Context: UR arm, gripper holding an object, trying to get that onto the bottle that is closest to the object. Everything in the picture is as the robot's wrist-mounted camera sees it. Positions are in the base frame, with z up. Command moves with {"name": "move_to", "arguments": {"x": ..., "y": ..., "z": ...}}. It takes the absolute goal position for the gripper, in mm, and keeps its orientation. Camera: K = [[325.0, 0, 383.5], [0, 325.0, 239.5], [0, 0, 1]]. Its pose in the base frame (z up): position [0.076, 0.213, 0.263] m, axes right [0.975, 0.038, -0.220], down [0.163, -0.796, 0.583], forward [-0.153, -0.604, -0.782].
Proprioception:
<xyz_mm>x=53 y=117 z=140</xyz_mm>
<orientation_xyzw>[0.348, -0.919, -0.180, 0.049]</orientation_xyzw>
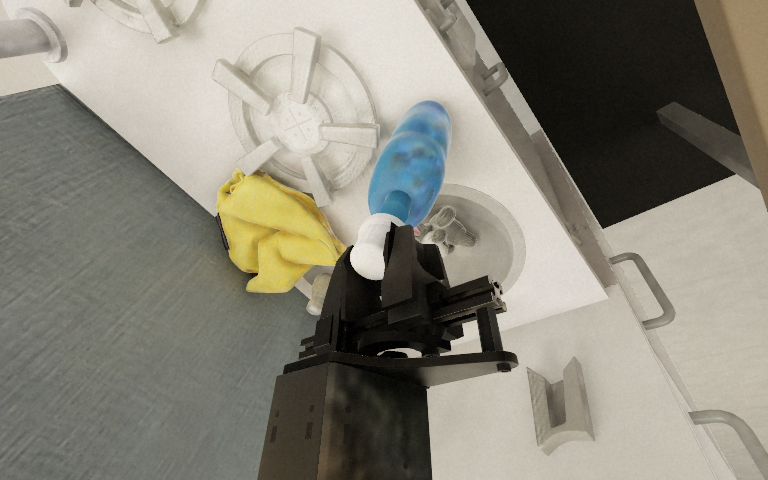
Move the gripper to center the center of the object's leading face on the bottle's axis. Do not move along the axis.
{"name": "move_to", "arguments": {"x": 53, "y": 118, "z": 140}}
